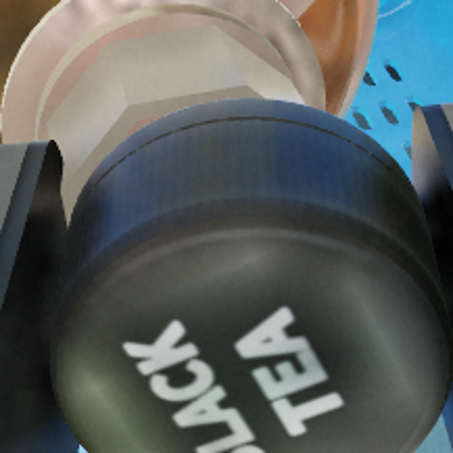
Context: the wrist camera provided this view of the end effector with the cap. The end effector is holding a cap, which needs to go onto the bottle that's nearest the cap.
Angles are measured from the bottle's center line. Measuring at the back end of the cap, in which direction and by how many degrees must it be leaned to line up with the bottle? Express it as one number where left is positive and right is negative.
-11.4°

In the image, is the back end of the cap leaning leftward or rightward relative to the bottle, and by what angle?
Leftward, 11.4°

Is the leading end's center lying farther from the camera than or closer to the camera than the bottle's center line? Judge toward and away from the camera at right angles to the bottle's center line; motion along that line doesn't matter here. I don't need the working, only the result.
Farther

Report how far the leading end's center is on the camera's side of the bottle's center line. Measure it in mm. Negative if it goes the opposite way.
-3.0

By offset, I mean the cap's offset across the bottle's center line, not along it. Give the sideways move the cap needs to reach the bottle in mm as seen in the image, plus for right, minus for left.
-2.3 mm

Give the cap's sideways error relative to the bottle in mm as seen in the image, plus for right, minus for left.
+2.3 mm
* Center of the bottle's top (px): (200, 217)
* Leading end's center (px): (246, 259)
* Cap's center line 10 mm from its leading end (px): (249, 333)
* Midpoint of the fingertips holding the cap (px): (245, 263)
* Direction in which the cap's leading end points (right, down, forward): [0.02, -0.56, 0.83]
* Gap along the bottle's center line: 3.8 mm
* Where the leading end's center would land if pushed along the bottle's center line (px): (236, 235)
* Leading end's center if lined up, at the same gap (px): (209, 241)
